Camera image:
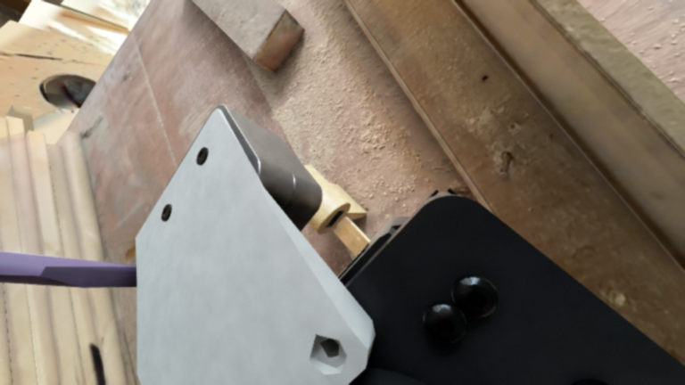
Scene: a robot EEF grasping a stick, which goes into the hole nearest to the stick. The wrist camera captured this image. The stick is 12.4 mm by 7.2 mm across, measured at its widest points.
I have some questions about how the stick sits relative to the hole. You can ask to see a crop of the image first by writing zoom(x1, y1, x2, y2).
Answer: zoom(300, 170, 400, 270)
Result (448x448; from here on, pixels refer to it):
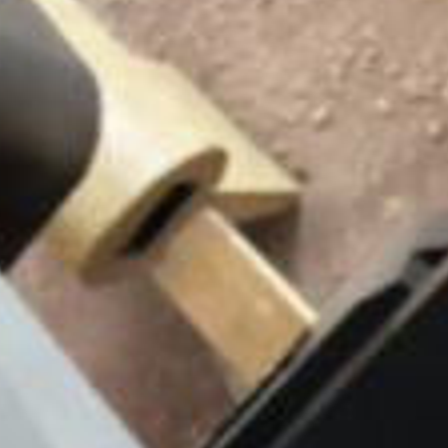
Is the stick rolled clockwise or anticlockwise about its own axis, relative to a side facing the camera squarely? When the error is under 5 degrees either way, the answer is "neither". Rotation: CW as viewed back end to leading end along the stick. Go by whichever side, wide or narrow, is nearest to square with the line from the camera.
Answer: Anticlockwise
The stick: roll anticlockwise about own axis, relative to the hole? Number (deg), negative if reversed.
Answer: -8
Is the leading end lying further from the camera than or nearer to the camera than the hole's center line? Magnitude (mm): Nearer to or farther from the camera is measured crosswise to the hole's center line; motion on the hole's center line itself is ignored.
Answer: 1.8 mm nearer
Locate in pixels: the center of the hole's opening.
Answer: (158, 219)
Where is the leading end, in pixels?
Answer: (178, 238)
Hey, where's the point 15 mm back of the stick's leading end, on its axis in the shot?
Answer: (252, 315)
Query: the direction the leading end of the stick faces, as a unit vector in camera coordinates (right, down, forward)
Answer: [-0.67, -0.66, 0.34]
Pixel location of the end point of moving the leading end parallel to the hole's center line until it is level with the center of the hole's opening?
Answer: (156, 215)
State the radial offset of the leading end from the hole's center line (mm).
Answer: 1.8
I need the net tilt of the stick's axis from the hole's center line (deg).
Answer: 0
